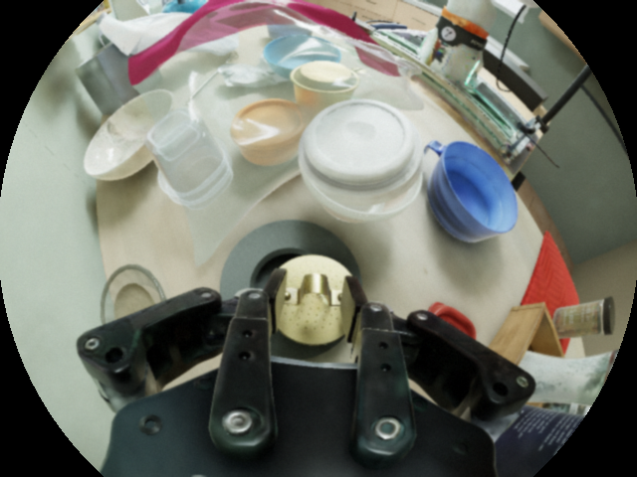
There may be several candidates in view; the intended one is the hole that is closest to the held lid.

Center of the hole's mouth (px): [290, 287]
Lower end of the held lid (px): [313, 298]
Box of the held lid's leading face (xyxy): [266, 256, 359, 345]
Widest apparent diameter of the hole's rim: 82 px
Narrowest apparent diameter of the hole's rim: 80 px
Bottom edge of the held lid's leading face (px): [314, 346]
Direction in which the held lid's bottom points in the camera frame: [-0.09, 0.53, 0.85]
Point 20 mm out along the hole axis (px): [288, 283]
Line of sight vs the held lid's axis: 17 deg
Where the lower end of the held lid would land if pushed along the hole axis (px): [311, 300]

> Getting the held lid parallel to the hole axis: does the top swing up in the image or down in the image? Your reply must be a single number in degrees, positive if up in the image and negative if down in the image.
-13

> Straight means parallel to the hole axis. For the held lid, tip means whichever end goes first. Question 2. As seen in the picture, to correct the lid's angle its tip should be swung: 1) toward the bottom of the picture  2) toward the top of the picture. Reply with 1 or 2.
2

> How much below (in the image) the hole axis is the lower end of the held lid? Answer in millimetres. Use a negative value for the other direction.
+9.3

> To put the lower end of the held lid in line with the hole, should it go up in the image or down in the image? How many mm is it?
Up, 9.3 mm

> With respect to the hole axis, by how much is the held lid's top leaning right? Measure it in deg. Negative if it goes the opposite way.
+1
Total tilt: 13 deg
